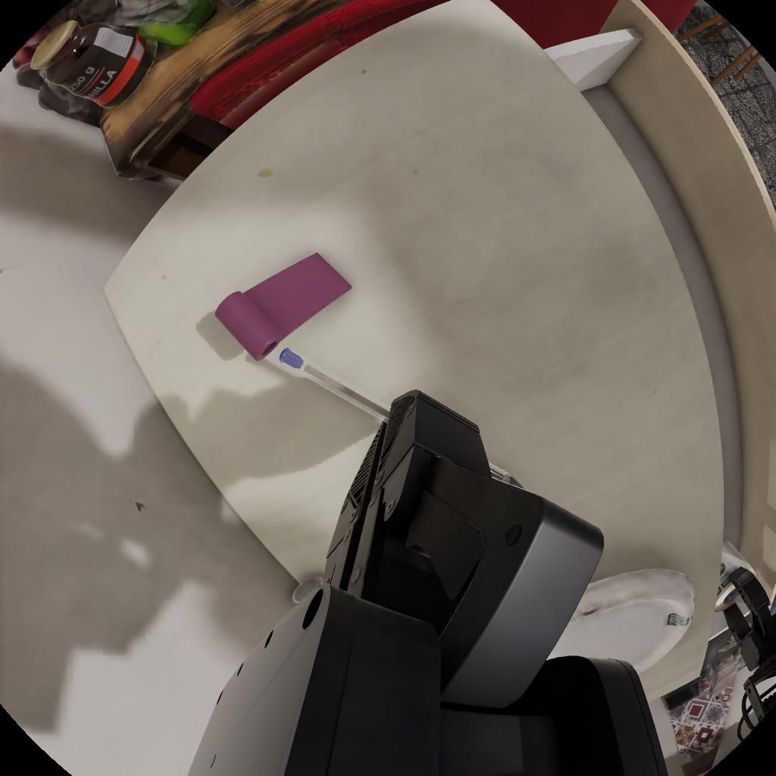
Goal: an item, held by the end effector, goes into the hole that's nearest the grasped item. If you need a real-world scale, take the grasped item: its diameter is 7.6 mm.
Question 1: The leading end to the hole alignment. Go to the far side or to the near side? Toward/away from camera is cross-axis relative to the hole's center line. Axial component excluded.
near side

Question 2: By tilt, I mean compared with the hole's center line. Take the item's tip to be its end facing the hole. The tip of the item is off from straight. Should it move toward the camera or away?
toward

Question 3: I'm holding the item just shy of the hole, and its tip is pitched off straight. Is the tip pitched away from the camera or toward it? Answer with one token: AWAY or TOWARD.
AWAY

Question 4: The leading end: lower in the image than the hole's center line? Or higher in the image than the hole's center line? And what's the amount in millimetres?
2.6 mm higher

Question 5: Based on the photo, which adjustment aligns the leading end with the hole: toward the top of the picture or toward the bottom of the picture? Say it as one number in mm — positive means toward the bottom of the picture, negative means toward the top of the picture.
2.6

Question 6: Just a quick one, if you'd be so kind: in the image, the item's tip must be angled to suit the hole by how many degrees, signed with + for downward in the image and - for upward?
-15°

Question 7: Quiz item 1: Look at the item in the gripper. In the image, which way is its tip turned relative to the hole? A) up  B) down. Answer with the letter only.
B
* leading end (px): x=282, y=353
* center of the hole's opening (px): x=269, y=348
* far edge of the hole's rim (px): x=270, y=349
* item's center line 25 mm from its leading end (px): x=327, y=380
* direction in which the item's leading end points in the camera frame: [-0.86, -0.50, -0.10]
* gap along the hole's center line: 4.6 mm
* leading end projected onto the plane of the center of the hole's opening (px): x=275, y=346
